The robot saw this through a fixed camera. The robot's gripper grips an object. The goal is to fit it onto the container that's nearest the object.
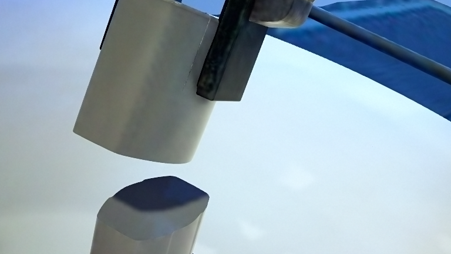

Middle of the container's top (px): (157,205)
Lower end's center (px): (137,145)
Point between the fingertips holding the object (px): (170,78)
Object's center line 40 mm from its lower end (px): (184,22)
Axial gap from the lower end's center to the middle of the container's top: 15.9 mm
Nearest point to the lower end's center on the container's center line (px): (168,161)
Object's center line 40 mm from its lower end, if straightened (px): (165,23)
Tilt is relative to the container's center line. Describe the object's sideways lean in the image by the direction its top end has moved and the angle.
Right, 7°
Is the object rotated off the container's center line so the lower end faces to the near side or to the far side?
Near side
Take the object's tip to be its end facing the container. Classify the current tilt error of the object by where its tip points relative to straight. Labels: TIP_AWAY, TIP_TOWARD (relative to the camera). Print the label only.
TIP_TOWARD
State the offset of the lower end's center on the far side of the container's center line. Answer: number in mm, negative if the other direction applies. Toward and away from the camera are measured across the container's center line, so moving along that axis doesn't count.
6.0
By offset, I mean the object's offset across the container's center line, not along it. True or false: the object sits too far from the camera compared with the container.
True
